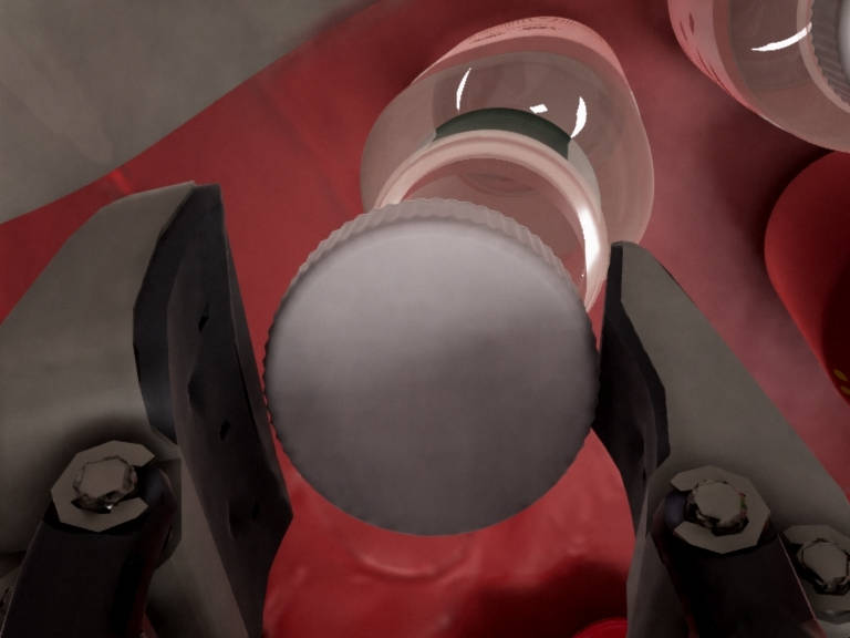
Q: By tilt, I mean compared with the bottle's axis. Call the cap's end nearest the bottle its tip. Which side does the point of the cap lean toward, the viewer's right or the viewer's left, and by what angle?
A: The viewer's left, 5°
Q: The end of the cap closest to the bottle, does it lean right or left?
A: It leans left.
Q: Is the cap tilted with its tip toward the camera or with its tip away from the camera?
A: It's tilted 7° with its tip away from the camera.
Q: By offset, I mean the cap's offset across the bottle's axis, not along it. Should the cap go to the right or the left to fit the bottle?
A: It should go to the right.
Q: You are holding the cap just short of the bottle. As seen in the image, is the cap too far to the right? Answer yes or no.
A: No
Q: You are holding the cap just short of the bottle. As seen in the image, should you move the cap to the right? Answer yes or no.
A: Yes
